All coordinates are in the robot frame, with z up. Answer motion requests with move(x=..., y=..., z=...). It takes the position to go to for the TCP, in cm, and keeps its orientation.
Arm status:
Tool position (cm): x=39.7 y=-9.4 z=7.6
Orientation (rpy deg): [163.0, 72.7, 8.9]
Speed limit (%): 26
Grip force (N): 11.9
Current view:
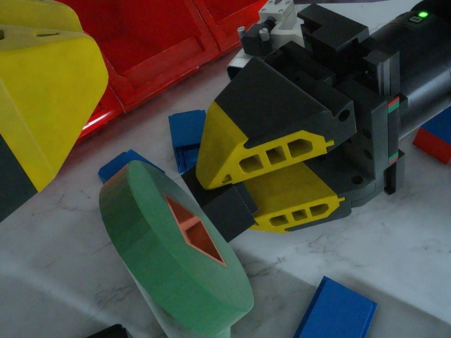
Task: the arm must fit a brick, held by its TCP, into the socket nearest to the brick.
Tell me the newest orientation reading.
[163.0, 72.7, 8.9]

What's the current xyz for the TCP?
x=39.7 y=-9.4 z=7.6
